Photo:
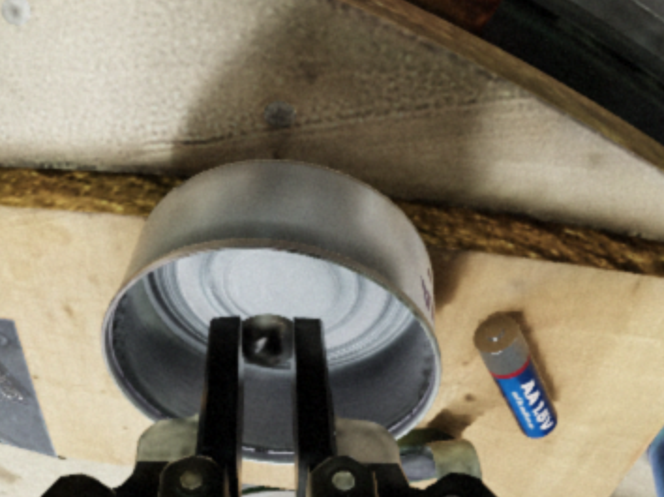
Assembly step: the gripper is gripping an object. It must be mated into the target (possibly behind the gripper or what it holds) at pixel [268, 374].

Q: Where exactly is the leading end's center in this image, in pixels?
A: [267, 335]

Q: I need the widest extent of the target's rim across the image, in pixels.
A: 333 px

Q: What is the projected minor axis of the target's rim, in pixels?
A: 205 px

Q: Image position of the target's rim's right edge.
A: [430, 398]

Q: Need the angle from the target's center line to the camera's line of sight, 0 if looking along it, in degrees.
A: 53.1°

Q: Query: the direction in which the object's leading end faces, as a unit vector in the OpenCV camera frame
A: [-0.03, -0.77, 0.64]

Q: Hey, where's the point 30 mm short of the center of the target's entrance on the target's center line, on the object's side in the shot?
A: [252, 479]

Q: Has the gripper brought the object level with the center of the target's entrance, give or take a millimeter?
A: no

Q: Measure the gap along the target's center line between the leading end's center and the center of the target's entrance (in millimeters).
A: 5 mm

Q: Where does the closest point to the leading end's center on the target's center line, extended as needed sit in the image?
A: [265, 390]

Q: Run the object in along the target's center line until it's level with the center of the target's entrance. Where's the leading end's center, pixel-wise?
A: [270, 318]

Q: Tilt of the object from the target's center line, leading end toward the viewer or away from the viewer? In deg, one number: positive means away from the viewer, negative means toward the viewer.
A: 2.2

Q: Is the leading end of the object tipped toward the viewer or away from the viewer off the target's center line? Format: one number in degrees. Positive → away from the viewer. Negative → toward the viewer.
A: 2.2

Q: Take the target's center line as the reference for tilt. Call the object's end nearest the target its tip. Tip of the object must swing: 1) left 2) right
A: 2

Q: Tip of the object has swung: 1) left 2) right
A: 1

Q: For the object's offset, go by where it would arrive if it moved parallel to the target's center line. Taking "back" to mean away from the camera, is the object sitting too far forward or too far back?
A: too far forward

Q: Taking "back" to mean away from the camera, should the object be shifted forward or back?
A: back
